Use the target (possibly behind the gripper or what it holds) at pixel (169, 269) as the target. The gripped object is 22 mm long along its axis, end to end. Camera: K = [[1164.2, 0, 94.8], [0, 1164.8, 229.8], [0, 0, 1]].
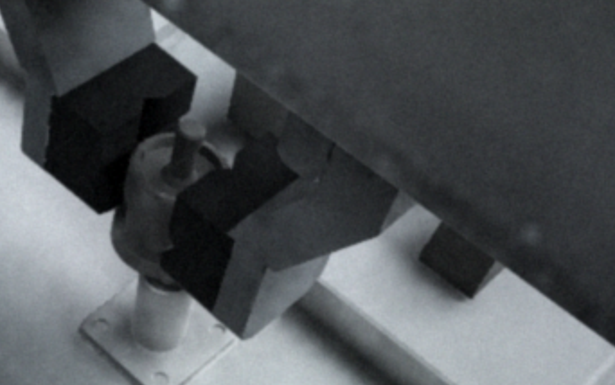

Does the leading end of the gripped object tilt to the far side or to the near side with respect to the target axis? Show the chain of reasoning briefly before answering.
Leading end at (161, 240)
20 mm back along its center line: (188, 140)
If it were straight, that would be at (177, 146)
The difference has a component of 8.3 px to the far side
At about 5.81 px/mm, that's 8.3 / 5.81 = 1.4 mm
Its back end leans asin(1.4 / 20) = 4° that way, so its leading end points to the near side
So: near side
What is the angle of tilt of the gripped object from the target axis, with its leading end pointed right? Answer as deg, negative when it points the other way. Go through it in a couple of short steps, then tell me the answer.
Leading end at (161, 240)
20 mm back along its center line: (188, 140)
If it were straight, that would be at (177, 146)
The difference has a component of 10.0 px right
At about 7.86 px/mm, that's 10.0 / 7.86 = 1.3 mm
Its back end leans asin(1.3 / 20) = 4° that way, so its leading end points left
So: -4
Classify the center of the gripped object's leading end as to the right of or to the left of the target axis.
left
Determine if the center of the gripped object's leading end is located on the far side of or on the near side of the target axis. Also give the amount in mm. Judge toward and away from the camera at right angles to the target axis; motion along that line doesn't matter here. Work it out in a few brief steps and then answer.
Leading end at (161, 240), target at (169, 269)
Gap along the axis ≈ 1.3 mm
Pushed straight on, it lands at (160, 246)
Its miss has a component of 21.1 px to the far side
Scale that way ≈ 5.7 px/mm
Offset = 21.1 / 5.7 = 3.7 mm
So: 3.7 mm to the far side
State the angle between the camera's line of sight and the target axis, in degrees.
36
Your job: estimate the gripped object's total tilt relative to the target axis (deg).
5
